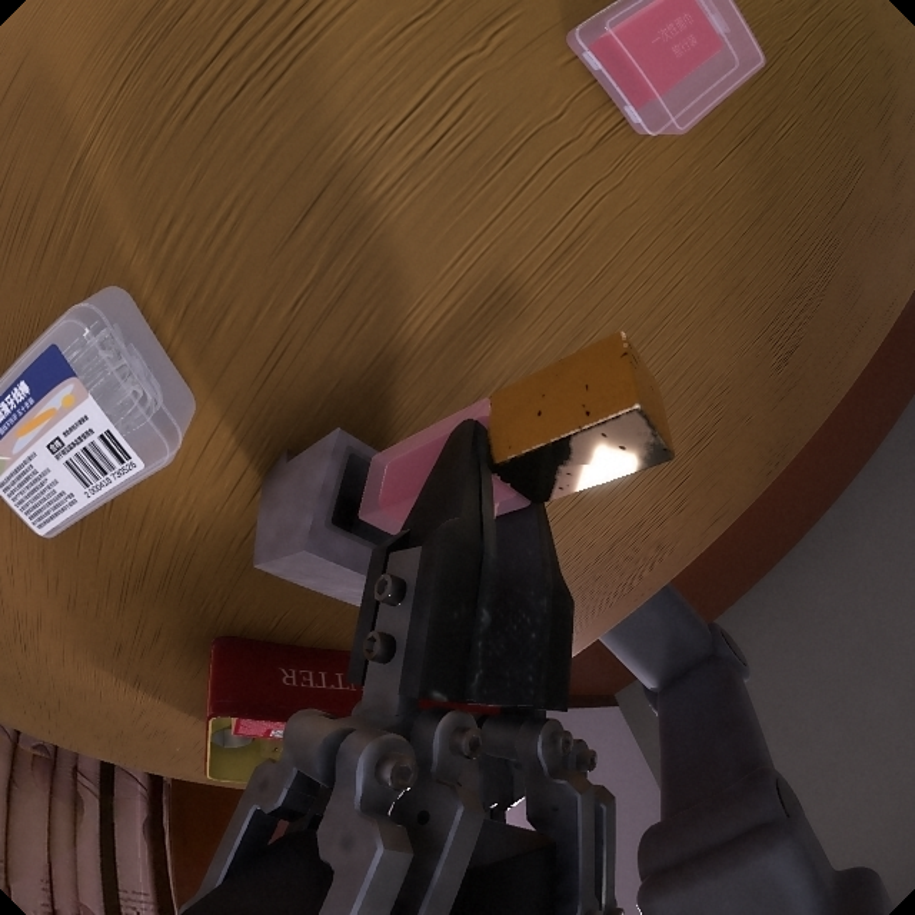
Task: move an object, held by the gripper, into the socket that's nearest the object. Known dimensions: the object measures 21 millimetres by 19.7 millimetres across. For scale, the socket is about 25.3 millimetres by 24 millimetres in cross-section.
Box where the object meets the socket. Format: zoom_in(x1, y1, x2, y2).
zoom_in(300, 370, 630, 700)
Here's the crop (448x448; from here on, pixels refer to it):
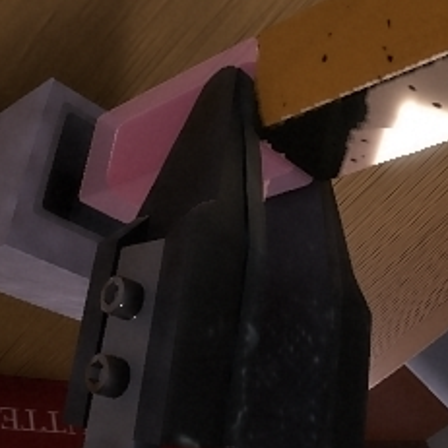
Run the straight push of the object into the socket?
Yes. It's lined up and straight, so slide it straight in.
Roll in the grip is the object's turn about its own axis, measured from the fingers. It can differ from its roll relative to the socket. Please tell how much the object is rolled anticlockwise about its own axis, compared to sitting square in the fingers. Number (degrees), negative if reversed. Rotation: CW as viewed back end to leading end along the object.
0
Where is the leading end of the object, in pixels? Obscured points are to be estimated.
(121, 175)
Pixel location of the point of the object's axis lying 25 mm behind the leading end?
(202, 143)
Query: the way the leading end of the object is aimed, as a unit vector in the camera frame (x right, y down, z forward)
[-0.73, 0.32, 0.61]
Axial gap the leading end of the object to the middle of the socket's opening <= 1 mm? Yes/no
No
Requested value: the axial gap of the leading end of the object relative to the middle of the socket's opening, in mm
9.4
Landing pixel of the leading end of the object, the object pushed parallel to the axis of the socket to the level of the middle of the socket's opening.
(96, 185)
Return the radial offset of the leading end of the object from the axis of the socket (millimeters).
1.6
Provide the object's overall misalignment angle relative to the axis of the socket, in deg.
1
